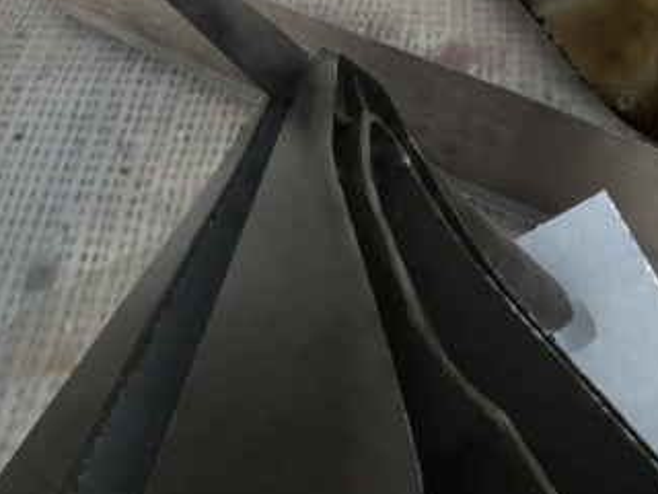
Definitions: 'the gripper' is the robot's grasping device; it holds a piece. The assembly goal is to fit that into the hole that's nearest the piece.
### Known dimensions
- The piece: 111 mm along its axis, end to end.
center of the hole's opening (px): (572, 326)
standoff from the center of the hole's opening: 12 mm
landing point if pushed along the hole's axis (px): (578, 336)
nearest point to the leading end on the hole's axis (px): (552, 302)
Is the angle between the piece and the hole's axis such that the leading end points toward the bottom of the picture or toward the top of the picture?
down
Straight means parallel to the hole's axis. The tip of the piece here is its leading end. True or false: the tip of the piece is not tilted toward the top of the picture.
True
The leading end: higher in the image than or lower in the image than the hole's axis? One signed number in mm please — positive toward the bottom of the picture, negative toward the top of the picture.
2
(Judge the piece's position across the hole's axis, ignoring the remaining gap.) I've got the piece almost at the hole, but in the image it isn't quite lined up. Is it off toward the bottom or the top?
bottom
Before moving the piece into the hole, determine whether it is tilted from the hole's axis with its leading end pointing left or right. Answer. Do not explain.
right
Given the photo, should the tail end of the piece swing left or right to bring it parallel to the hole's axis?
right
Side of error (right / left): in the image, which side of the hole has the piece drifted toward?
Right
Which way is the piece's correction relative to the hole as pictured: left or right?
Left
